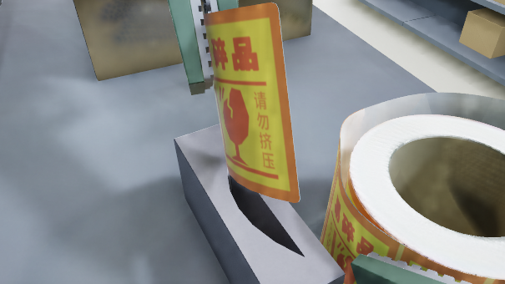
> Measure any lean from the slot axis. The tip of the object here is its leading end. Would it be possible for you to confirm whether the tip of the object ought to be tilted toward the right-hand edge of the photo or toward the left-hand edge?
It ought to be tilted toward the left-hand edge.
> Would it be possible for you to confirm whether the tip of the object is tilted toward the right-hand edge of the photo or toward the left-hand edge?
It is tilted toward the right-hand edge.
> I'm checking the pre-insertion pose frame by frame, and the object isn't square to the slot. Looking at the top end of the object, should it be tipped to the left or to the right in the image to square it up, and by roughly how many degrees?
To the right, about 5.3°
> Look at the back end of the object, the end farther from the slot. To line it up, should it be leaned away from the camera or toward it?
Toward it
